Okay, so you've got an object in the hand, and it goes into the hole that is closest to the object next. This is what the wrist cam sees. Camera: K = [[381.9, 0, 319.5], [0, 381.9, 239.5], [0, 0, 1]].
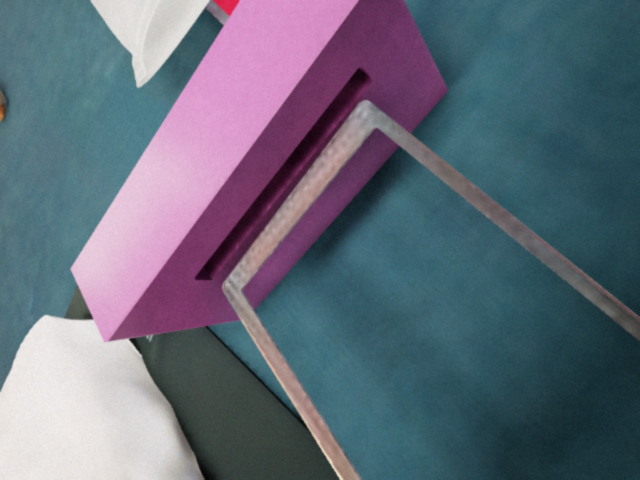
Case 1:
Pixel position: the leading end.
[287, 201]

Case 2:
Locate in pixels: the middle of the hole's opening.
[276, 187]

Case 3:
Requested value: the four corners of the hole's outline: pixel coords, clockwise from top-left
[360, 64], [373, 79], [212, 279], [192, 280]

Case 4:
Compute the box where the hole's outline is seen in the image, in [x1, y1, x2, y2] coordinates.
[192, 64, 373, 280]

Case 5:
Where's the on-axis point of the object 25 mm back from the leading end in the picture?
[332, 251]

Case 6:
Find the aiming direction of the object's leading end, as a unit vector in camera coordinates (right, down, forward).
[-0.58, -0.66, 0.47]

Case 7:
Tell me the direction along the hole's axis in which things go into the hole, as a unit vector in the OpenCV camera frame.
[-0.60, -0.70, 0.40]

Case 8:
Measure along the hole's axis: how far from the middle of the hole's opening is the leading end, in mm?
1.9 mm

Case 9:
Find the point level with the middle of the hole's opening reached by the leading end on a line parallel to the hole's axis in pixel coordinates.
[284, 197]

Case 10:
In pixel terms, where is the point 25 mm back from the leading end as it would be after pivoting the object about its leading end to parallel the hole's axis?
[333, 254]

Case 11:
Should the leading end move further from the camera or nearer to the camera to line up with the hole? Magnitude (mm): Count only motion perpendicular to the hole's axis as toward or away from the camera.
8.1 mm nearer

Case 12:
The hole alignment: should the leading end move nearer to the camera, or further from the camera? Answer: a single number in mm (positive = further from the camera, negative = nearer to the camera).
-8.1

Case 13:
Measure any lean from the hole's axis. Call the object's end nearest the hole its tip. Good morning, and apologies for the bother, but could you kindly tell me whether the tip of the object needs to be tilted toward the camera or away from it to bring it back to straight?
Toward

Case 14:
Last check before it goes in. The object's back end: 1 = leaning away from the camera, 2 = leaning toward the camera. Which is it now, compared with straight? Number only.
2
